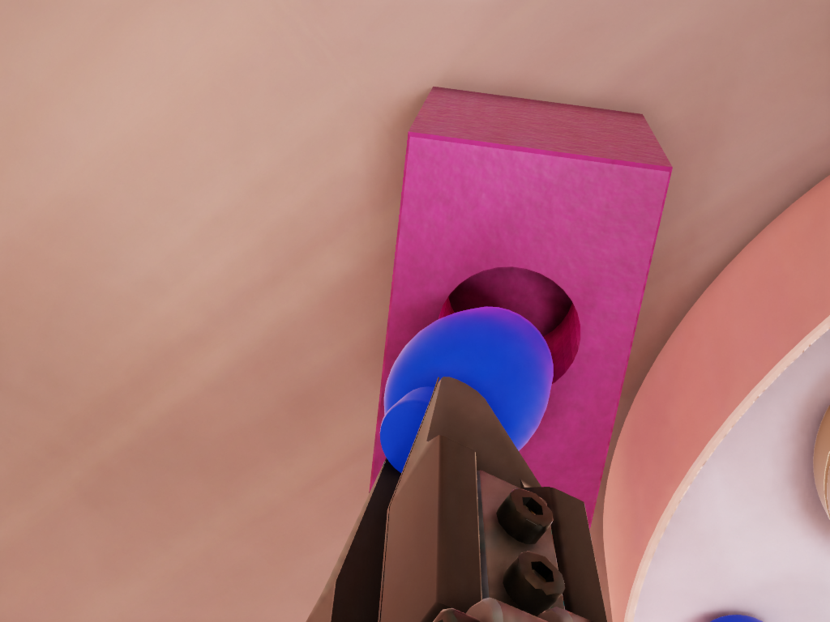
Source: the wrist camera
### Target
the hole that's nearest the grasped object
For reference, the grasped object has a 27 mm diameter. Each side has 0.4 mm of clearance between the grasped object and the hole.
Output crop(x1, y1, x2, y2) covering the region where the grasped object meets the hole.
crop(350, 190, 680, 520)
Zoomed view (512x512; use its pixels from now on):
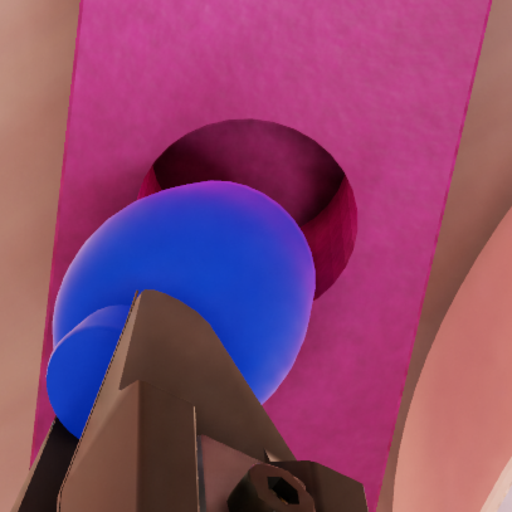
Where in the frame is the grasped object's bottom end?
(225, 269)
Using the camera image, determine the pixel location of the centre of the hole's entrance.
(245, 222)
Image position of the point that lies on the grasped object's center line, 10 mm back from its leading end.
(200, 294)
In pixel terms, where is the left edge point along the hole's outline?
(134, 215)
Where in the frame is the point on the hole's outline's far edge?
(239, 320)
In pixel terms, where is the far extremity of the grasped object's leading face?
(216, 356)
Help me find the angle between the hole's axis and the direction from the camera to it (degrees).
24
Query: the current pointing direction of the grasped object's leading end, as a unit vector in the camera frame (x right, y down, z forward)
[0.37, -0.24, 0.90]
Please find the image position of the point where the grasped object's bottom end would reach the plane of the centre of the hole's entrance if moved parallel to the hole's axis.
(226, 252)
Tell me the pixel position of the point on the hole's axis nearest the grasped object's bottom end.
(244, 239)
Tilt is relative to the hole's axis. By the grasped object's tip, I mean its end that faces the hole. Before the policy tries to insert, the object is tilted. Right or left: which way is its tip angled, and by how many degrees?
Right, 15 degrees
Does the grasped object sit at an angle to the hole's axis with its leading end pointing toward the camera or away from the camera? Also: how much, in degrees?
8° away
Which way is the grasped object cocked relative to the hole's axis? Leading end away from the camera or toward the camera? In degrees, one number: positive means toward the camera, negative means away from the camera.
-8
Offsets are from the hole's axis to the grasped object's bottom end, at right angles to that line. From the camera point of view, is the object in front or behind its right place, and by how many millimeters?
Behind, 4 mm
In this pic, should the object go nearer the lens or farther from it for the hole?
Nearer
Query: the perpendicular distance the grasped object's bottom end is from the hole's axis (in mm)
5
